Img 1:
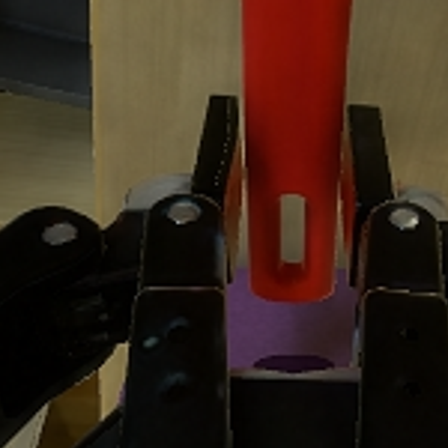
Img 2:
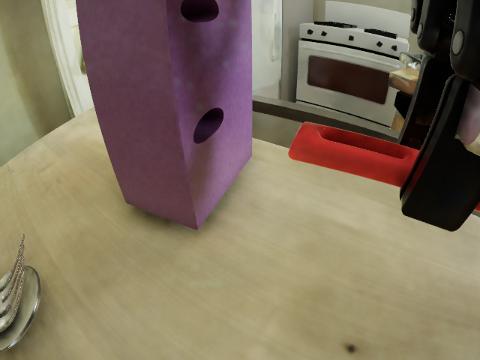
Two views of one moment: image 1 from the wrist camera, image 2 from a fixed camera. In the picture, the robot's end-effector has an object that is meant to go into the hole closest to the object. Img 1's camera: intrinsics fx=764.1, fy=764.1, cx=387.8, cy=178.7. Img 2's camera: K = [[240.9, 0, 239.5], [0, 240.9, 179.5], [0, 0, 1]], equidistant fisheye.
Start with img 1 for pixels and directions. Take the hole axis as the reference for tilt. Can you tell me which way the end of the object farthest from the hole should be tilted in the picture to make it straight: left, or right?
Left
